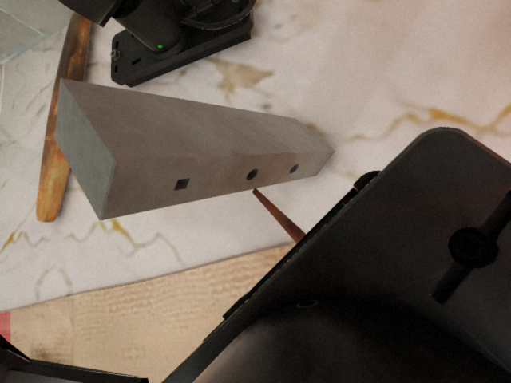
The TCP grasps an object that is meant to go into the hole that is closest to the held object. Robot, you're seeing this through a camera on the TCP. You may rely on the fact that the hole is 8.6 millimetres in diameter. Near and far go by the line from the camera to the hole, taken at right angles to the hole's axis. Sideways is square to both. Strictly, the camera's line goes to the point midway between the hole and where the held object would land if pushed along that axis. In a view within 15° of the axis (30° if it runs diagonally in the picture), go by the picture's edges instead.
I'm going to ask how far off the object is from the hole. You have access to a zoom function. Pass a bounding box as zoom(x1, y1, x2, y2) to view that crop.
zoom(200, 140, 300, 240)
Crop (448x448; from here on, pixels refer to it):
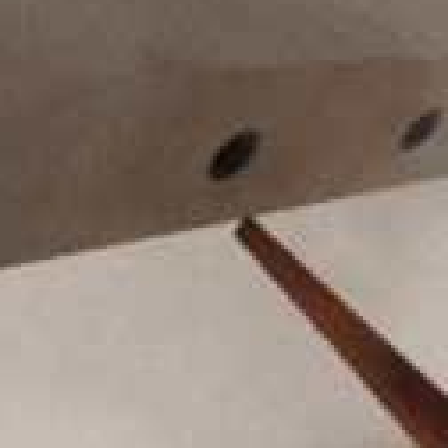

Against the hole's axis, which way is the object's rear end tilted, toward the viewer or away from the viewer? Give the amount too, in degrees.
away, 9.9°

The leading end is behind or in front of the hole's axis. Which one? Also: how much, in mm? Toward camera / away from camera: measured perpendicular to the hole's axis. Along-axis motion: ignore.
behind, 4.4 mm

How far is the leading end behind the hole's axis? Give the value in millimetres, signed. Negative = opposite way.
+4.4
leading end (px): x=239, y=223
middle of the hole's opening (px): x=234, y=155
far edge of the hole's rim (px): x=244, y=166
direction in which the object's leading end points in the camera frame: [-0.68, -0.70, 0.22]
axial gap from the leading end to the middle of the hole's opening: 5.3 mm
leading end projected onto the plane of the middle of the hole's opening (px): x=214, y=195
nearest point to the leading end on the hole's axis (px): x=261, y=183
